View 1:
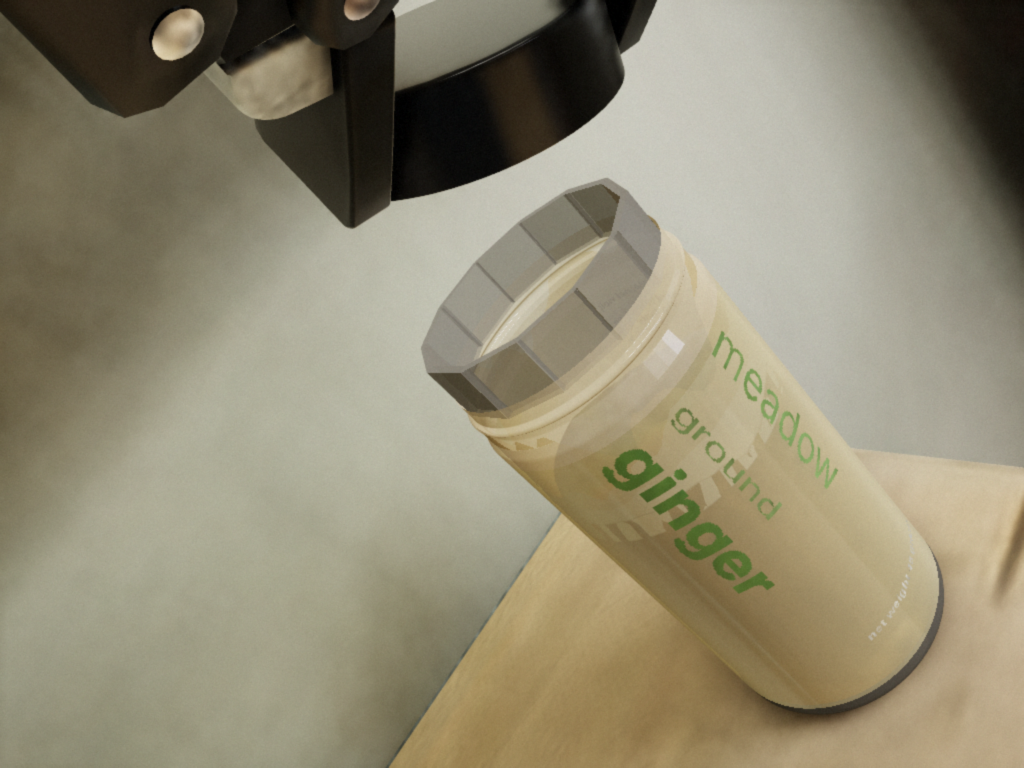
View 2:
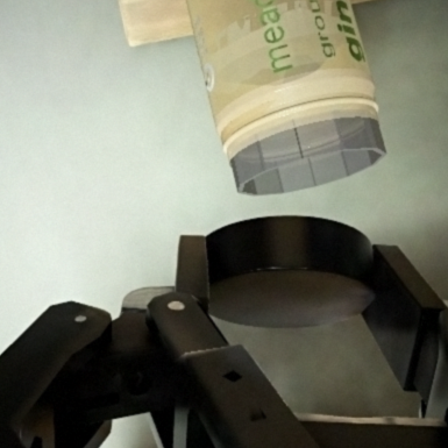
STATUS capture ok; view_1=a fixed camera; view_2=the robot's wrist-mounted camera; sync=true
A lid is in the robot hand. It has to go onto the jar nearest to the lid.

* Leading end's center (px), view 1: [473, 121]
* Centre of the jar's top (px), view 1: [518, 273]
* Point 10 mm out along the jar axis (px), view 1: [476, 228]
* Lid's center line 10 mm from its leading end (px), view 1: [449, 59]
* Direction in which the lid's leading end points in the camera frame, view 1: [0.33, 0.76, 0.56]
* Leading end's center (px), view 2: [281, 254]
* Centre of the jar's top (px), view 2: [310, 173]
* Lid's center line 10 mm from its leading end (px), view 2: [283, 288]
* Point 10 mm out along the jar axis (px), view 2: [318, 207]
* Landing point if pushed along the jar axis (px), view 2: [265, 184]
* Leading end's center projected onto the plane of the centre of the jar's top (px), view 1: [556, 217]

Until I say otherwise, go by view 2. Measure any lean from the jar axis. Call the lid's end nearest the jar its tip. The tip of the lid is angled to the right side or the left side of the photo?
It is angled to the right side.

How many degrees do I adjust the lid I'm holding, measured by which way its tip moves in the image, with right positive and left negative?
-9°

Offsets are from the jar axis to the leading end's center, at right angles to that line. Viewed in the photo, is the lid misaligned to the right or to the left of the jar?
Left

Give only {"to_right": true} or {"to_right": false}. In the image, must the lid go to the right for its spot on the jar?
{"to_right": true}

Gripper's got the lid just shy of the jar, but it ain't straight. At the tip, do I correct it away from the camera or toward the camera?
Toward

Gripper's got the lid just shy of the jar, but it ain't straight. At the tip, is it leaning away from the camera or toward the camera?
Away
